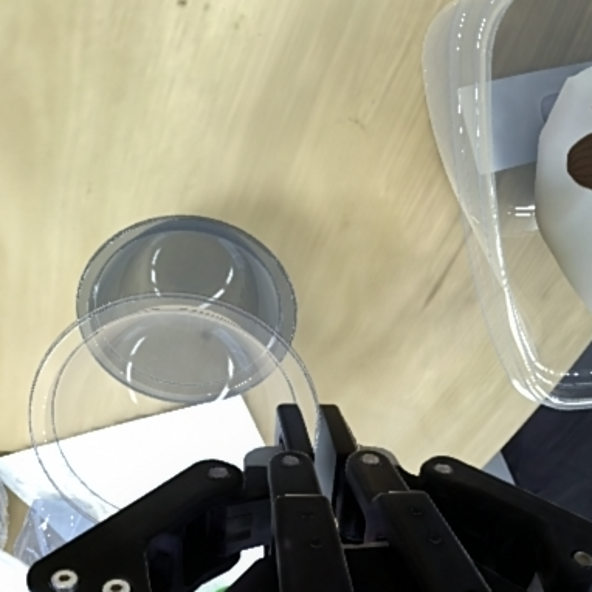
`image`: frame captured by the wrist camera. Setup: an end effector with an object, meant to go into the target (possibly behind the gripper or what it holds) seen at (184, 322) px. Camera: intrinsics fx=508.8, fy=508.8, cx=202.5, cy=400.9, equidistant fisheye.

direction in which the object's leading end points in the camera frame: [0.03, -0.47, 0.88]
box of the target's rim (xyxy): [88, 231, 283, 395]
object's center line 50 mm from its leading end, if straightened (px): [169, 462]
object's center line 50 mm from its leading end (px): [172, 434]
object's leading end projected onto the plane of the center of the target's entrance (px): [185, 344]
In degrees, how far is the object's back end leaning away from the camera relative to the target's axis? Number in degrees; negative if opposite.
-15
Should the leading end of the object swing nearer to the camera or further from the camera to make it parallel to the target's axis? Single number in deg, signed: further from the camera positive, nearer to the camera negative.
-15
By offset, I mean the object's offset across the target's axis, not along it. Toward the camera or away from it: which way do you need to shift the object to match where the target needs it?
Toward
